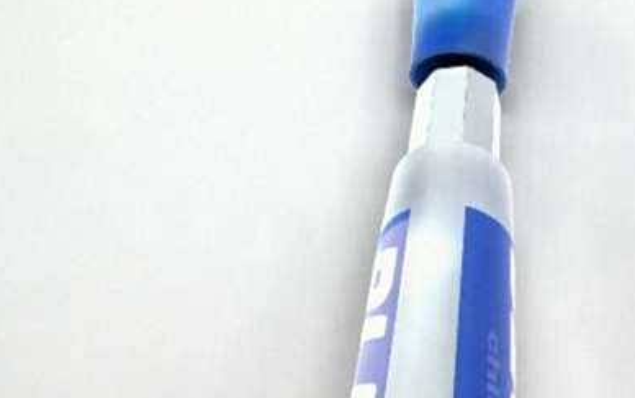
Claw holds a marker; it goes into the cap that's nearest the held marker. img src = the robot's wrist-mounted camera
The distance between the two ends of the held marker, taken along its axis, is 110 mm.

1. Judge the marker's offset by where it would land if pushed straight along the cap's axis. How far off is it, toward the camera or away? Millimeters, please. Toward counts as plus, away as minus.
+2.8 mm
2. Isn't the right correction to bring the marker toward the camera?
No
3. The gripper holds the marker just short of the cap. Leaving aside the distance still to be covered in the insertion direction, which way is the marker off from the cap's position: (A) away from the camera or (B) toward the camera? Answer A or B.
B
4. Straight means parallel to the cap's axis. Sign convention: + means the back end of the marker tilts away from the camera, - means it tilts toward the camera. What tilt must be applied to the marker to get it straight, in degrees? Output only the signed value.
+19
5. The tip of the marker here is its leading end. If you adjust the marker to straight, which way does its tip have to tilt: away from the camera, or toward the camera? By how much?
Toward the camera, 19 degrees
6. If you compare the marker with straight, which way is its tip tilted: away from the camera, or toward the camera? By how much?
Away from the camera, 19 degrees
